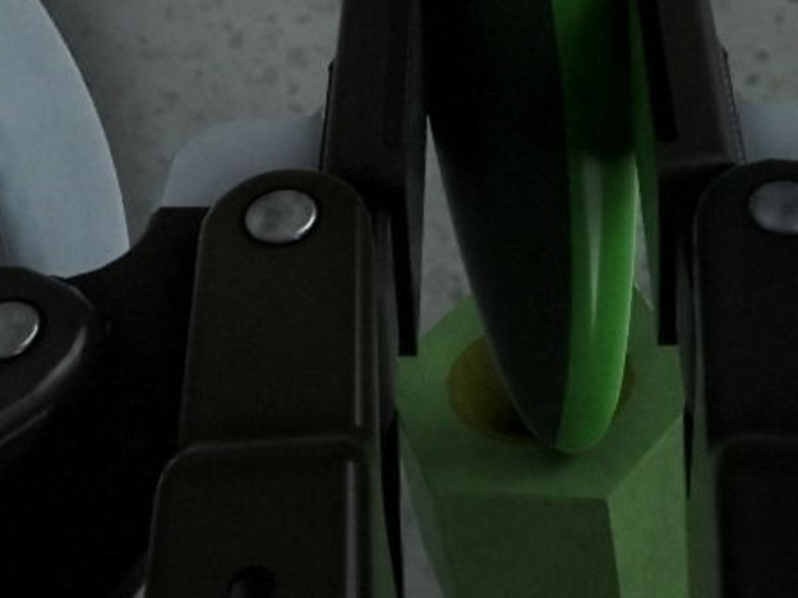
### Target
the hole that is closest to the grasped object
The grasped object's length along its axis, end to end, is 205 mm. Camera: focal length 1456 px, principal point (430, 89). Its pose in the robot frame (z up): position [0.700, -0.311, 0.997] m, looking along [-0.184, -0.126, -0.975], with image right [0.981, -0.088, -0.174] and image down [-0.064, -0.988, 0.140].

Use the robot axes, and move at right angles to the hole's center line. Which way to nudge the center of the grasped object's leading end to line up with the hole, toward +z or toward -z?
-z
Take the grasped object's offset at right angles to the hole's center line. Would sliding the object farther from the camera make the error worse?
No
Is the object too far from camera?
No
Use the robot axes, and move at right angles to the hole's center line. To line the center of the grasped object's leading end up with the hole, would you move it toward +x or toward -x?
-x
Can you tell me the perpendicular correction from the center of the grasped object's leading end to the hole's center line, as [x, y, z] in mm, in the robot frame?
[-4.5, 4.6, -8.9]
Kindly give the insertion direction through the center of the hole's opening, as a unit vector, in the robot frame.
[0.00, -0.89, -0.46]
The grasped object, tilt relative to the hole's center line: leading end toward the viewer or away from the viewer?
Toward
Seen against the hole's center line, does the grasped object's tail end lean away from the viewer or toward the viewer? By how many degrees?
Away, 8°
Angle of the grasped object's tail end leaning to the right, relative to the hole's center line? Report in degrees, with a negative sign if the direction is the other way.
1
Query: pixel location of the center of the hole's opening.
(539, 379)
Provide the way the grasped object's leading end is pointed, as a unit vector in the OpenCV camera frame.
[0.15, 0.88, 0.45]
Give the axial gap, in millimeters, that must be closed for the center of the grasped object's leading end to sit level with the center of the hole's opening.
0.5 mm
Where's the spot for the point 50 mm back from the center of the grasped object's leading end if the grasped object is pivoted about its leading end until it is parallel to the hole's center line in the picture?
(517, 69)
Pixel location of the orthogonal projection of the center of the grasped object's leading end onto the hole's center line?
(538, 376)
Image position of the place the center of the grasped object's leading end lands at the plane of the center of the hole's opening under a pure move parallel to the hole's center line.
(574, 446)
